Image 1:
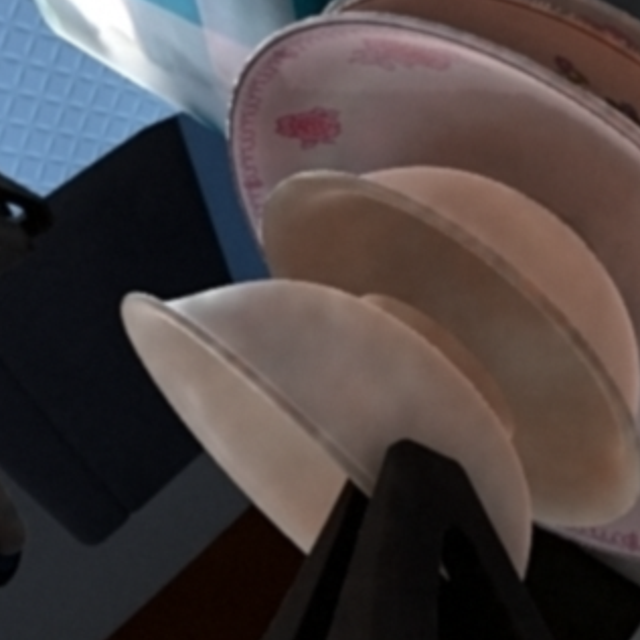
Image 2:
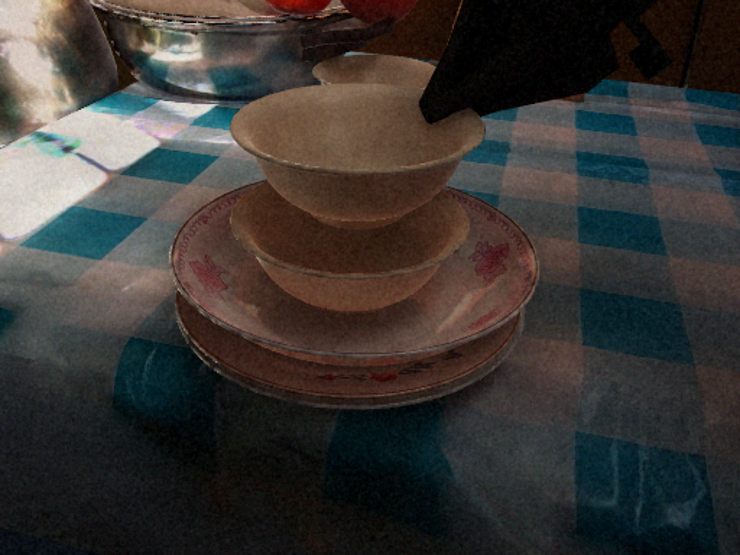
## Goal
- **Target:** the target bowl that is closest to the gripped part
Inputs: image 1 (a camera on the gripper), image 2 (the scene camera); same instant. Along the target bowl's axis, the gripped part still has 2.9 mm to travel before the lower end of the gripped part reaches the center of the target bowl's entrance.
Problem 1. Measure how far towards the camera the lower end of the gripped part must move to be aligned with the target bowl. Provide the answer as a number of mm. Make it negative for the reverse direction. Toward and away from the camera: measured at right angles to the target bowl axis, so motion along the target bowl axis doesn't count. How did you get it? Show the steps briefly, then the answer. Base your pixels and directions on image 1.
Image 1: leading end at (430, 373), target bowl at (432, 370)
Image 2: leading end at (357, 206), target bowl at (351, 214)
Let g be the gap along the axis, d the offset away from image 1's camera, and s the offset to the right in image 1
s ≈ 0.2 mm
In image 1 it looks 0.9 mm out along the axis: 0.92 g + 0.39 d = 0.9
In image 2 it looks 4.2 mm out along the axis: 0.89 g - 0.37 d - 0.27 s = 4.2
Solving: g = 2.9 mm, d = -4.5 mm
So: -4.5
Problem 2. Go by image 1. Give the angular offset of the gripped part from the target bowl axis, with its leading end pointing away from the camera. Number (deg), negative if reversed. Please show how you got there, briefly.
If it were straight, the gripped part would be seen about 68° from end-on
It's seen about 68° from end-on
Its back end leans 68 - 68 = 0°
So: 0
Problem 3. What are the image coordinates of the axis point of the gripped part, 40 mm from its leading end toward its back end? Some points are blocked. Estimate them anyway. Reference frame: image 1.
(309, 494)
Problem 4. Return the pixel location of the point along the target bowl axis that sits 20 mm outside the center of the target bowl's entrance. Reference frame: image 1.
(377, 428)
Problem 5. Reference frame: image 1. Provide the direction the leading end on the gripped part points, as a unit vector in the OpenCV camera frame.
[0.68, -0.55, 0.49]
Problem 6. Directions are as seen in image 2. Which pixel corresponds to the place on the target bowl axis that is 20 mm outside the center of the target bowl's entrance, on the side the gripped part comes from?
(352, 176)
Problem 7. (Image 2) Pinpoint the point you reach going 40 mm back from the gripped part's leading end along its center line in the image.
(358, 127)
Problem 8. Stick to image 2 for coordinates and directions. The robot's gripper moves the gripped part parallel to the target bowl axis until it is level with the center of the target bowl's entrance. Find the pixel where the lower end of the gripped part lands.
(357, 211)
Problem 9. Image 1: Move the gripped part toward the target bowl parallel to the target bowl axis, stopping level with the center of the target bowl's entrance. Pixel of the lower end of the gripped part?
(438, 365)
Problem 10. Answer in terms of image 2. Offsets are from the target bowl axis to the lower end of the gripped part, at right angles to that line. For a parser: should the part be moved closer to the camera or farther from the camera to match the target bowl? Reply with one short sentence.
It should be moved closer to the camera.
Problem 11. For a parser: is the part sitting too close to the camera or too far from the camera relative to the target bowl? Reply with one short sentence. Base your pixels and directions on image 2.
It is too far from the camera.
